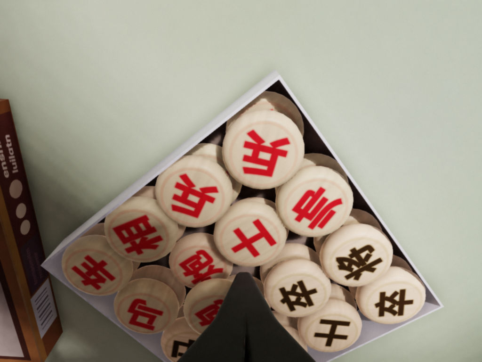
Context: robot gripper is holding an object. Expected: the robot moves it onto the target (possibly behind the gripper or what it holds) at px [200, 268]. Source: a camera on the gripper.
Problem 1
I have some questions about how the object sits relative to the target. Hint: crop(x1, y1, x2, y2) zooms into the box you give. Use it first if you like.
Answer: crop(110, 162, 310, 362)
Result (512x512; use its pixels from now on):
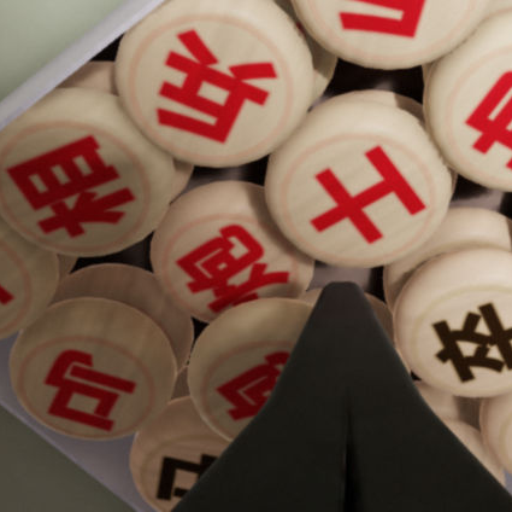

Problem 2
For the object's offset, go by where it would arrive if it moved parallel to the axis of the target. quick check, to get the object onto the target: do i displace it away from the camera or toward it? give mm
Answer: toward the camera, 8 mm

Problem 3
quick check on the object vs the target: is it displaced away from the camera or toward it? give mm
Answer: away from the camera, 8 mm

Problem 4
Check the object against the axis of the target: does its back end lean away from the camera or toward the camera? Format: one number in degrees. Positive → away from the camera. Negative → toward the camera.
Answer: 1
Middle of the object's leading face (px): (280, 355)
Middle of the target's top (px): (230, 271)
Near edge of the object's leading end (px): (291, 292)
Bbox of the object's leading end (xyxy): [198, 292, 361, 414]
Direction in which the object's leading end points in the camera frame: [0.02, -0.42, 0.91]
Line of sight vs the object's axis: 46°
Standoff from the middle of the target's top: 9 mm
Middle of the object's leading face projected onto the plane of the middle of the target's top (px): (284, 315)
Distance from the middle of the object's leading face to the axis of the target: 12 mm
